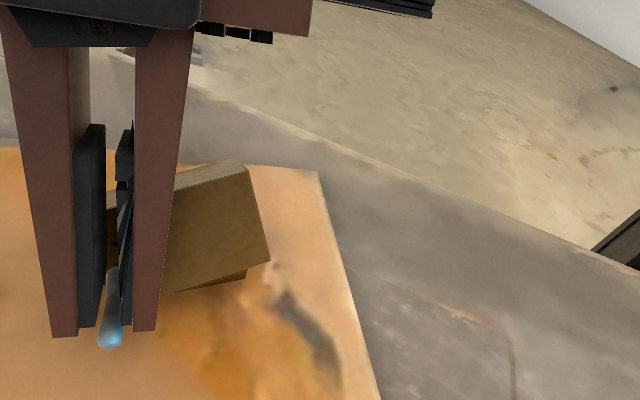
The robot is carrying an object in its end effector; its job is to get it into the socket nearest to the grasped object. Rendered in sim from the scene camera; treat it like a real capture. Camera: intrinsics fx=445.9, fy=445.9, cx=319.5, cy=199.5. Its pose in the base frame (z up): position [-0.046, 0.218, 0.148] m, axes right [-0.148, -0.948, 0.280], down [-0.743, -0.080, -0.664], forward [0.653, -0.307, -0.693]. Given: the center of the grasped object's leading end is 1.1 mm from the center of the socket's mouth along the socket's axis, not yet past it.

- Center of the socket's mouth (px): (117, 252)
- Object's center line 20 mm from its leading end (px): (112, 315)
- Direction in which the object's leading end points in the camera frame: [-0.35, -0.34, 0.87]
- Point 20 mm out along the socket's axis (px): (110, 285)
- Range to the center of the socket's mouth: 12.8 cm
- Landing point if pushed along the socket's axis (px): (116, 270)
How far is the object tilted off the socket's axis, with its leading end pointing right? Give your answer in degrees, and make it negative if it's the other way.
-2
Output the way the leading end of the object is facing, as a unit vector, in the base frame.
[0.87, 0.09, -0.48]
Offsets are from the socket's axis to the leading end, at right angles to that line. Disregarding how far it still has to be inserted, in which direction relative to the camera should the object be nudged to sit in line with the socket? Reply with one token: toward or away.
toward
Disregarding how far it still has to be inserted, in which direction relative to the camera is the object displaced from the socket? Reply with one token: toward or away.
away
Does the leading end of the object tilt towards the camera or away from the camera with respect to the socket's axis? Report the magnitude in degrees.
4° towards
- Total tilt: 4°
